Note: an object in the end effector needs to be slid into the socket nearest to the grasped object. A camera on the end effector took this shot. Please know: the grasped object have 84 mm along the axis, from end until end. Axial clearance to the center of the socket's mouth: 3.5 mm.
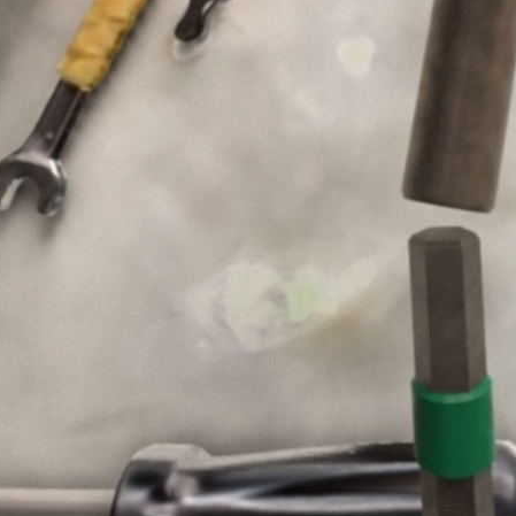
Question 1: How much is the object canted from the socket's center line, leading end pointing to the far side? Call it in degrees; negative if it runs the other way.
-11
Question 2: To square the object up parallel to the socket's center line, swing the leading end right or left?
right
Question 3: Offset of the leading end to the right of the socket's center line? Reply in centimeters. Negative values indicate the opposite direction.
0.02
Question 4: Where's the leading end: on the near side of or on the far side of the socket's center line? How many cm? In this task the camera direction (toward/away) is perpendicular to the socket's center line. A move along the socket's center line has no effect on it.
Can't tell exactly from this view: somewhere between 1.20 cm to the near side and 0.40 cm to the far side. A closer look or another angle would help.
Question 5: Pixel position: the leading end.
(443, 233)
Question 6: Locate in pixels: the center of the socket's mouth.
(446, 205)
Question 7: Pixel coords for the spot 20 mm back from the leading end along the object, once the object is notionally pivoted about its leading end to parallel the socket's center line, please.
(417, 398)
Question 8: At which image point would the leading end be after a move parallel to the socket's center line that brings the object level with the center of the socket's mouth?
(448, 205)
